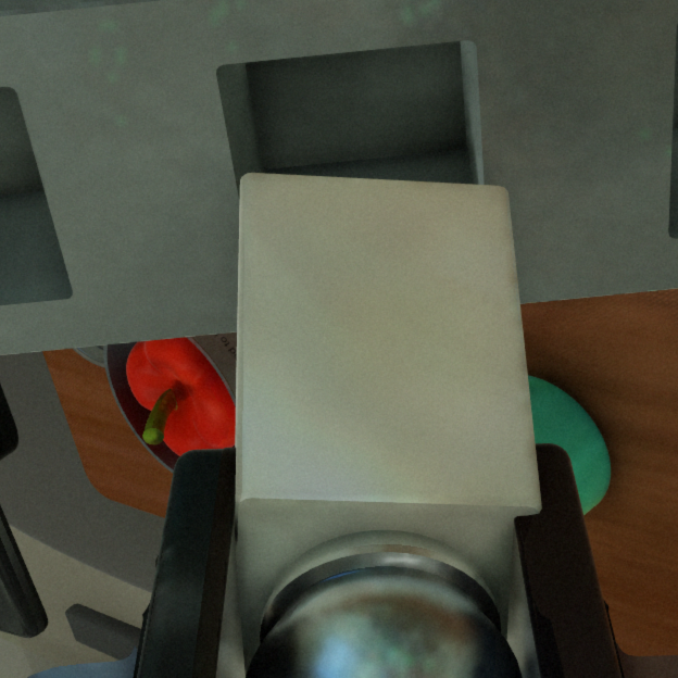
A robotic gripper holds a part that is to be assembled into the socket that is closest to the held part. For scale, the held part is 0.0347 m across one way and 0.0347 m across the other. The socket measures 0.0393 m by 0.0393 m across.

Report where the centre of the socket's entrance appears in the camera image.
[358, 166]

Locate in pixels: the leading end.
[366, 287]

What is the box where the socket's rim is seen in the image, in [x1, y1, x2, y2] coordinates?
[214, 39, 488, 280]

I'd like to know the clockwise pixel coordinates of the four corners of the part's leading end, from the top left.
[240, 169], [508, 183], [477, 392], [236, 382]

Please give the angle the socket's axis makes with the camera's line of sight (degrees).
29.4°

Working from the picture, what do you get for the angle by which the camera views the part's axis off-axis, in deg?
34.3°

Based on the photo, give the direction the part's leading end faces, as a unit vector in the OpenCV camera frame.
[-0.04, -0.54, 0.84]

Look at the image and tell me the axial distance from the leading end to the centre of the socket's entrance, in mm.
33.3 mm

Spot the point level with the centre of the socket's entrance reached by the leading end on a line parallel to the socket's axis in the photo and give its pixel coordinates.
[360, 167]

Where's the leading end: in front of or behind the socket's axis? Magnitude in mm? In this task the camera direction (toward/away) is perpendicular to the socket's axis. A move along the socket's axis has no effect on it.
behind, 0.2 mm

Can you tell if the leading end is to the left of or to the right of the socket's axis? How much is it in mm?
right, 0.2 mm

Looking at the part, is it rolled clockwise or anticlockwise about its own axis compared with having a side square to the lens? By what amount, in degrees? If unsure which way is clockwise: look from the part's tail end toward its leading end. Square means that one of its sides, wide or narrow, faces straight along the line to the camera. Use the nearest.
clockwise, 6.1°

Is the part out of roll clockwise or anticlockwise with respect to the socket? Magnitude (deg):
clockwise, 9.8°

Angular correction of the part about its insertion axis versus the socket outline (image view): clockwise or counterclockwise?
counterclockwise

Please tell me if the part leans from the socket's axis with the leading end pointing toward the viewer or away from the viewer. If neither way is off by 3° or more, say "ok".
ok
